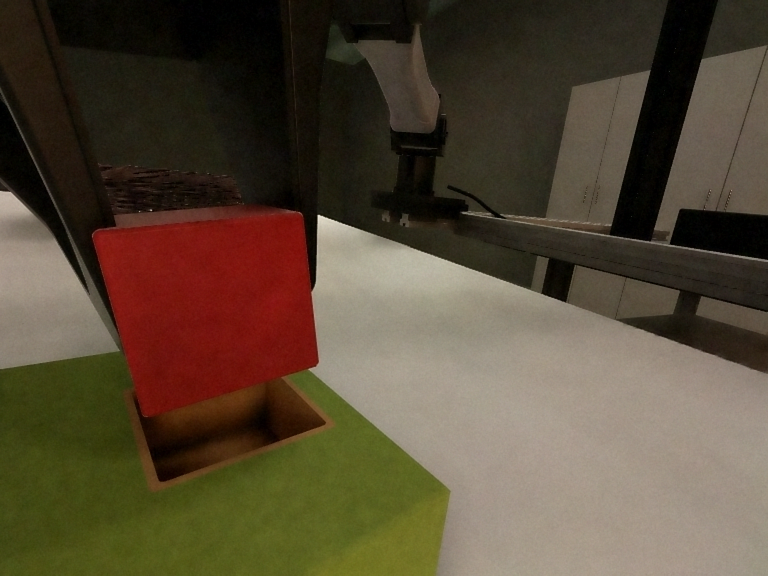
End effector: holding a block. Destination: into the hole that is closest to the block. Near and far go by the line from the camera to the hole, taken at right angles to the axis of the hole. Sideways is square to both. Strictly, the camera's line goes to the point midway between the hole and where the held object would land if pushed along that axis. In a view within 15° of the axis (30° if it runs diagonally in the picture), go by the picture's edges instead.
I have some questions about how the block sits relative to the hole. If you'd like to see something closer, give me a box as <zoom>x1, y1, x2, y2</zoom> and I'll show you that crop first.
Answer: <zoom>0, 116, 460, 576</zoom>
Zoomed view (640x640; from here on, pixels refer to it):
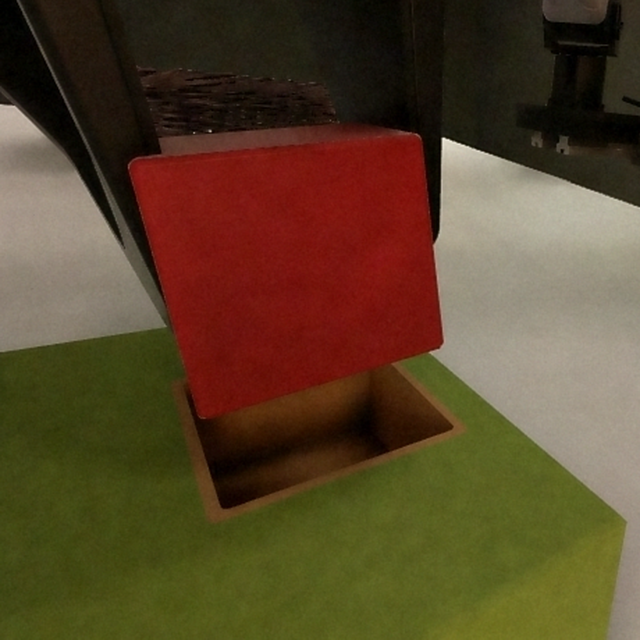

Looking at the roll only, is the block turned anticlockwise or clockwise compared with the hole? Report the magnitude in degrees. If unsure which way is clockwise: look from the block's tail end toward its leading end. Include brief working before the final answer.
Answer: Across its leading end, its midline runs from (199, 366) to (410, 311)
Matched to the hole, that would run from (200, 372) to (405, 307)
So it's rolled about 8° clockwise
Answer: clockwise, 8°

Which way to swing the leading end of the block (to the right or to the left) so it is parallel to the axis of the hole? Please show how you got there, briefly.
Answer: Leading end at (314, 336)
20 mm back along its center line: (290, 200)
If it were straight, that would be at (314, 200)
The difference has a component of 25.0 px to the left
At about 8.14 px/mm, that's 25.0 / 8.14 = 3.1 mm
Its tail end leans asin(3.1 / 20) = 9° that way, so its leading end points to the right
Answer: left

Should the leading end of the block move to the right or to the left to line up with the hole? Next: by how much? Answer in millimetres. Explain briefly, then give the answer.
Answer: Leading end at (314, 336), hole at (315, 405)
Gap along the axis ≈ 11.1 mm
Pushed straight in, it lands at (314, 404)
Its miss has a component of 1.3 px to the left
Scale that way ≈ 7.29 px/mm
Offset = 1.3 / 7.29 = 0.2 mm
Answer: right, 0.2 mm

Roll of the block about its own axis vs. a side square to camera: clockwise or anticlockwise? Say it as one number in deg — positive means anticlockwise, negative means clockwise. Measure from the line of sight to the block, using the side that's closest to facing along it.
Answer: 5

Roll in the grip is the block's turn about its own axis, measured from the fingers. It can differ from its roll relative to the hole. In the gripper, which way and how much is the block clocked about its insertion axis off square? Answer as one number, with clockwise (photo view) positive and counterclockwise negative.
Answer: 8°

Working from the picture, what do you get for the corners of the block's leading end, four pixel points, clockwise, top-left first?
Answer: (200, 324), (383, 283), (446, 349), (199, 425)

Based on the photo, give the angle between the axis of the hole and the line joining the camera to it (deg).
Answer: 58°

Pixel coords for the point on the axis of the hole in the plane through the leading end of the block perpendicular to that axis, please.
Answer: (316, 336)
